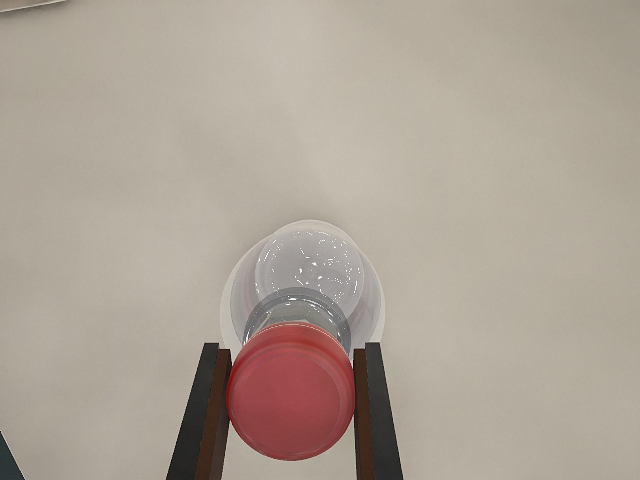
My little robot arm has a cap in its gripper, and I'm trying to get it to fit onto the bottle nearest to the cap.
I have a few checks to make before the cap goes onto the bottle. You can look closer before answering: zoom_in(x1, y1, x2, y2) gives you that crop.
zoom_in(180, 260, 400, 480)
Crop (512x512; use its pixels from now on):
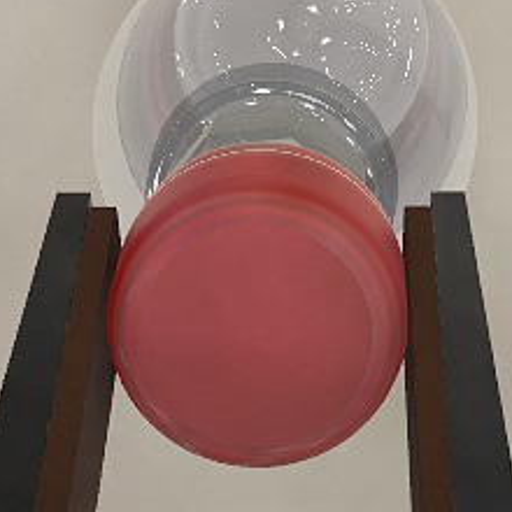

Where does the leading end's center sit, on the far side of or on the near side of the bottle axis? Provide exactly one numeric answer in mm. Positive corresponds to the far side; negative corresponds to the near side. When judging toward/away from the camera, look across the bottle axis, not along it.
3.2

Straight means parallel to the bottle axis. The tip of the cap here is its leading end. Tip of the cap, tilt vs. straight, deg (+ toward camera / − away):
4°

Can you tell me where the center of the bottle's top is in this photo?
(263, 235)

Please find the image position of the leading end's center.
(263, 274)

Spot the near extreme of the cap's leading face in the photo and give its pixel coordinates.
(290, 142)

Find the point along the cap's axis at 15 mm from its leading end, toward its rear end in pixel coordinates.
(257, 324)

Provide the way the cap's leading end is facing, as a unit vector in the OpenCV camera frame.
[0.00, -0.14, 0.99]

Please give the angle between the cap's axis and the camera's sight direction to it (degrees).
20°

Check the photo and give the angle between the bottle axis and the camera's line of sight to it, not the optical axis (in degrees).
15°

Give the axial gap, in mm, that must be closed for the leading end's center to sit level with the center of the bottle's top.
Unclear when looking along the axis: roughly 0 to 14 mm. A look from the side would settle it.

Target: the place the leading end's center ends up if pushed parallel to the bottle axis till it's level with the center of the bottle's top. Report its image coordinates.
(265, 263)

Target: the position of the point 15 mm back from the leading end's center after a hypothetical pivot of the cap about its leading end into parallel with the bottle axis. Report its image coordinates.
(255, 314)
